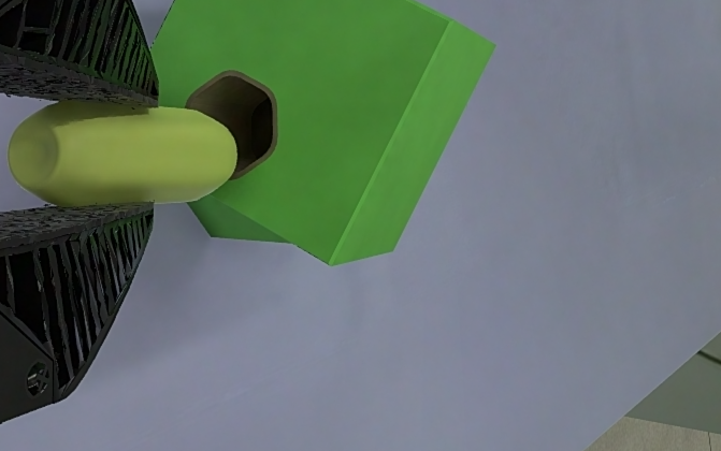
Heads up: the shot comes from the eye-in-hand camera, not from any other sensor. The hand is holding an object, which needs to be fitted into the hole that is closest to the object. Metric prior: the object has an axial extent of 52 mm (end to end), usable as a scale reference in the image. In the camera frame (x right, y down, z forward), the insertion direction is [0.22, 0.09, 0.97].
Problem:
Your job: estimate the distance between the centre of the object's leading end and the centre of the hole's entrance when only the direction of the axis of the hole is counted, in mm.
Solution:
2 mm
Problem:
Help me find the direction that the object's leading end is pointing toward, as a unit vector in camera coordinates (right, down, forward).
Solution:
[0.34, 0.08, 0.94]
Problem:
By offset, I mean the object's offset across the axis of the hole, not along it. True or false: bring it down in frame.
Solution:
False
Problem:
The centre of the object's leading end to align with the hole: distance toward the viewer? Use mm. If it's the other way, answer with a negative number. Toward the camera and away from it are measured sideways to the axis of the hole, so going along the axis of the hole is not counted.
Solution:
3
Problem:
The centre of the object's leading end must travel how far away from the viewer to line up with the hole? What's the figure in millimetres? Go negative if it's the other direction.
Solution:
-3
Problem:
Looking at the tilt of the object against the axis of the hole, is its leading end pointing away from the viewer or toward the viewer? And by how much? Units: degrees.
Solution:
toward, 7.7 deg
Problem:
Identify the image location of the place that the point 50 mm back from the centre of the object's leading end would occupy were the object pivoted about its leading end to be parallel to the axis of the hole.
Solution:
(73, 150)
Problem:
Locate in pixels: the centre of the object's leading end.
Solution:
(214, 155)
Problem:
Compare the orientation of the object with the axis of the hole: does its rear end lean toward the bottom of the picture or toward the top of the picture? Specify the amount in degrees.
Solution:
down, 1.0 deg
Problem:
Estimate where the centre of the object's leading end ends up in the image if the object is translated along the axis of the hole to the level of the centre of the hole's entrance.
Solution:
(217, 155)
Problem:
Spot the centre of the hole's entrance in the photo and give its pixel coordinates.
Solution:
(230, 124)
